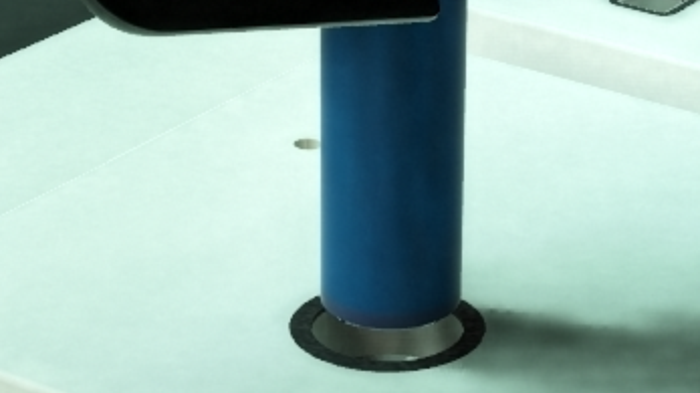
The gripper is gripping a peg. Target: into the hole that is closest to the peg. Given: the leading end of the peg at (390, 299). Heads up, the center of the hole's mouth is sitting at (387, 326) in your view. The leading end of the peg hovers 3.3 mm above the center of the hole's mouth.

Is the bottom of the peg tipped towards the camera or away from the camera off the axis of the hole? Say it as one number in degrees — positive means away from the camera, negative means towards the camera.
1
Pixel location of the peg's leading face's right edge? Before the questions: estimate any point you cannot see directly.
(461, 300)
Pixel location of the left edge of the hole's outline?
(310, 325)
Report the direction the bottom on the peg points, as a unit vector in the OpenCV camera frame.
[-0.05, 0.91, 0.42]
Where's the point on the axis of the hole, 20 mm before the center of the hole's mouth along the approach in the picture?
(390, 163)
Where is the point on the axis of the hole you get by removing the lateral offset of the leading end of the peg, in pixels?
(388, 299)
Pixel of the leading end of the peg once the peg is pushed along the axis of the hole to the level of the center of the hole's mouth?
(390, 326)
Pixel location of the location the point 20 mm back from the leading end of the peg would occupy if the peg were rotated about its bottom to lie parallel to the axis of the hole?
(393, 136)
